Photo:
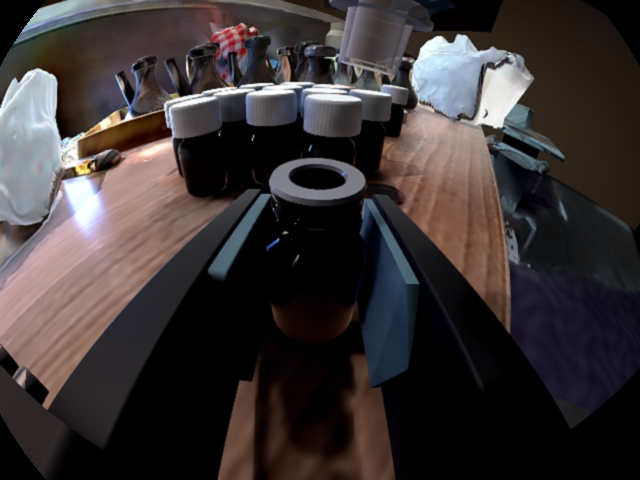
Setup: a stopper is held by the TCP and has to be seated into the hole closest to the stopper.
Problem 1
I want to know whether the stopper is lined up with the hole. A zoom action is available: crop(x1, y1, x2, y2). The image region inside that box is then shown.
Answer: crop(220, 0, 520, 300)
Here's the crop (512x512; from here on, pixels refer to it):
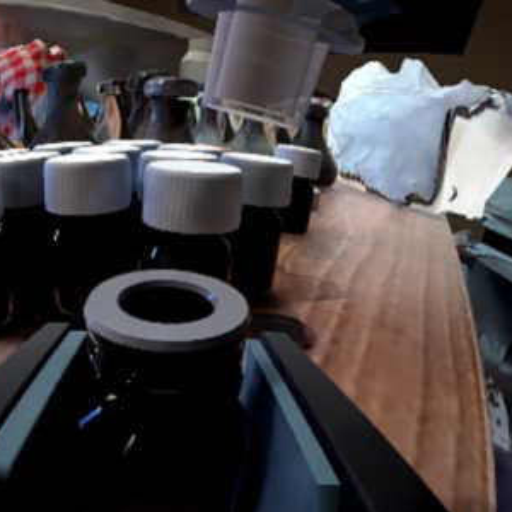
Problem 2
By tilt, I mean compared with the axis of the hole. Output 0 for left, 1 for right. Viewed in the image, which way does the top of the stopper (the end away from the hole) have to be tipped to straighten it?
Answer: 0
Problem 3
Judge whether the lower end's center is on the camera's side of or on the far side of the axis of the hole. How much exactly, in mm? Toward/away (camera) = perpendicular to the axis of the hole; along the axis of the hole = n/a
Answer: far side, 1 mm
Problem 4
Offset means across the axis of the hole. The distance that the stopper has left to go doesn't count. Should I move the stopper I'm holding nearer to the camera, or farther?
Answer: I should move it nearer.
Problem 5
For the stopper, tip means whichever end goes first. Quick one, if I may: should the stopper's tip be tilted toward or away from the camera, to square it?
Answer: Toward
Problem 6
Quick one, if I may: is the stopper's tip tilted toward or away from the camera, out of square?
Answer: Away
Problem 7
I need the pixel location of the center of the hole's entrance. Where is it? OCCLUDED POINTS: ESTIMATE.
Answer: x=167, y=299
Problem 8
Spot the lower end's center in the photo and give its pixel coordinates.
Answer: x=251, y=116
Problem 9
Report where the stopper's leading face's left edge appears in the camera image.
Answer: x=201, y=104
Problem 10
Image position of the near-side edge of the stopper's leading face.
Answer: x=254, y=120
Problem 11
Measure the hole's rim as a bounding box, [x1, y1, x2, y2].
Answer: [119, 281, 215, 322]
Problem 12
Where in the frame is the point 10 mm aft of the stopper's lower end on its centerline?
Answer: x=275, y=26
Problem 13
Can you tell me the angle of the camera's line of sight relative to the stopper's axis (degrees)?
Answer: 86.9°
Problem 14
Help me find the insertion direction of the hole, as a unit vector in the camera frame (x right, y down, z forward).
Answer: [-0.05, 0.76, 0.65]
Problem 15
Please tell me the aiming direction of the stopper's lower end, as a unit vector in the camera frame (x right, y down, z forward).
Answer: [-0.18, 0.70, 0.69]
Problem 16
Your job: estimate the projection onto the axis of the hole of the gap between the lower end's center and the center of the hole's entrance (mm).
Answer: 21 mm
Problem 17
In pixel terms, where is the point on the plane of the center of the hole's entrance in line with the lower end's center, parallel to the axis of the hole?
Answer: x=230, y=301
